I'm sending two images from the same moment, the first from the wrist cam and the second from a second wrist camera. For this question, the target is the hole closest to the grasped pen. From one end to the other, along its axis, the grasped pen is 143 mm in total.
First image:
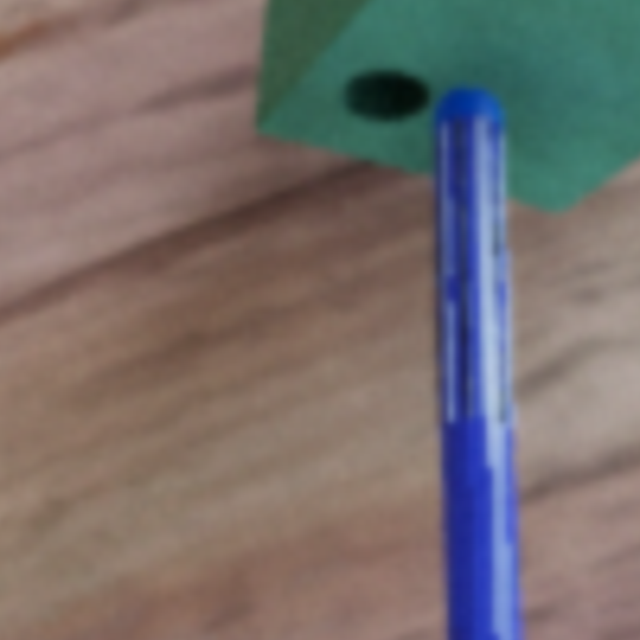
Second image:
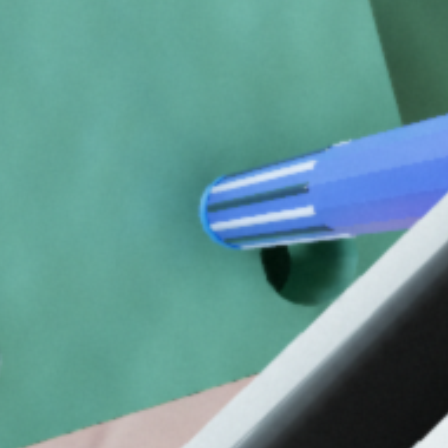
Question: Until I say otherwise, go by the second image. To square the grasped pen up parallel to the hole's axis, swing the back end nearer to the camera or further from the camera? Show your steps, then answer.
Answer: If it were straight, the grasped pen would be seen about 16° from end-on
It's seen about 13° from end-on
Its back end leans 16 - 13 = 3° nearer to the camera, so its leading end points further from the camera
So: further

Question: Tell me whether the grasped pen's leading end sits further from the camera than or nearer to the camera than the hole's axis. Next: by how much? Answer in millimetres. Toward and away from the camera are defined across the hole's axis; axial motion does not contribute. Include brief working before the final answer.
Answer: The second image: leading end at (233, 212), hole at (309, 255)
The first image: leading end at (466, 100), hole at (384, 96)
Let g be the gap along the axis, d the offset away from the second image's camera, and s the offset downward in the second image
s ≈ -4.9 mm
In the second image it looks -6.4 mm out along the axis: 0.31 g + 0.95 d + 0.04 s = -6.4
In the first image it looks 0.2 mm out along the axis: 0.83 g + 0.47 d - 0.31 s = 0.2
Solving: g = 2.6 mm, d = -7.4 mm
So: nearer, 7.4 mm
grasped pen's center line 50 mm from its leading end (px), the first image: (481, 569)
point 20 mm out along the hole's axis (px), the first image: (379, 264)
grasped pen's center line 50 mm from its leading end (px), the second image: (412, 176)
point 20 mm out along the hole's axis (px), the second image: (385, 247)
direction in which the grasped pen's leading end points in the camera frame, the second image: [-0.36, 0.04, 0.93]
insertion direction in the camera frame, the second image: [-0.40, 0.05, 0.92]
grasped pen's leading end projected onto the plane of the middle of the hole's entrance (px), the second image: (225, 213)
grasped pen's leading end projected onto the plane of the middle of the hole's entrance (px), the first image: (467, 80)

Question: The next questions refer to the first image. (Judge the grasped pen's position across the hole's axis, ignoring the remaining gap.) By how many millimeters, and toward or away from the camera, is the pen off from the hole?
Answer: 3.1 mm toward the camera.

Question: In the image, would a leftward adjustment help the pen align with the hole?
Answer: Yes

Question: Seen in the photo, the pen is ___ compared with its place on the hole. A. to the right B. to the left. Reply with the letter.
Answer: A
